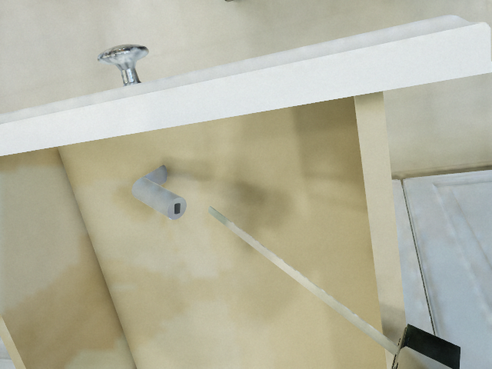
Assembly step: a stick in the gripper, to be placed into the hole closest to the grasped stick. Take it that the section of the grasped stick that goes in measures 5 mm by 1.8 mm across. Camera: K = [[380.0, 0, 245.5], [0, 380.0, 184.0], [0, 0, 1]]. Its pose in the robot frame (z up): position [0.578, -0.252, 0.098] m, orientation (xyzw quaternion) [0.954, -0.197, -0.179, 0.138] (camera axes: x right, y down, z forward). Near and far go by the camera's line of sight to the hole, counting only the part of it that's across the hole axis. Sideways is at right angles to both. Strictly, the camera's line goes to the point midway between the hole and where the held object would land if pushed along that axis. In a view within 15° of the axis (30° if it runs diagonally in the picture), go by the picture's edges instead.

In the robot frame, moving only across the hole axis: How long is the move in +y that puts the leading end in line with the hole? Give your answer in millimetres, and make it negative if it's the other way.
-6.8
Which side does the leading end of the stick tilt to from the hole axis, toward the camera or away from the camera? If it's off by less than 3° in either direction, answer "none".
none
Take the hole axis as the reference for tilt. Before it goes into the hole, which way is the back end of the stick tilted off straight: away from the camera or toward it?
The back end is tilted 2° toward the camera.
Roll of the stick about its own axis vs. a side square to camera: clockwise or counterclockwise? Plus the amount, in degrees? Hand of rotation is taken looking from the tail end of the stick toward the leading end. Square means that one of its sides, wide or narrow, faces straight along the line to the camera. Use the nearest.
Hard to tell from this view: somewhere between 2° clockwise and 43° counterclockwise. I'd look again from closer, or from another side.
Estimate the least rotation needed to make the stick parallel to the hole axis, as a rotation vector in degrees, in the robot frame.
[2, 6, 4]
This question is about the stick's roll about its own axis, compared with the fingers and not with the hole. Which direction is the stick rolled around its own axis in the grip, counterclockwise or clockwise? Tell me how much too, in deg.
Can't tell exactly from this view: somewhere between 37° clockwise and 8° counterclockwise. I'd look again from closer, or from another side.
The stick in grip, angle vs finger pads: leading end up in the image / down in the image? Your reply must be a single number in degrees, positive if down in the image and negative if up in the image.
0
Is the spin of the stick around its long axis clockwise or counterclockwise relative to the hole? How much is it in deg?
Can't tell exactly from this view: probably between 11° clockwise and 34° counterclockwise. A closer look or another angle would help.
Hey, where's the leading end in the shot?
(209, 208)
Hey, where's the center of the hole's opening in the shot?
(177, 208)
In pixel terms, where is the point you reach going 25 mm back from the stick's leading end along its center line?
(234, 228)
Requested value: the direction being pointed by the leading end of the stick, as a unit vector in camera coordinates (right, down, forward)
[-0.66, -0.41, 0.63]
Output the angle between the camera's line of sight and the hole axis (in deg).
46
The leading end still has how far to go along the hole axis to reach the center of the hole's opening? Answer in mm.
26.3 mm
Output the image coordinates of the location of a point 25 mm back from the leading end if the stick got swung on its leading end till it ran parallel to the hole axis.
(237, 224)
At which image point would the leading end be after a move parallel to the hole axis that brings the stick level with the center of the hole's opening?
(182, 194)
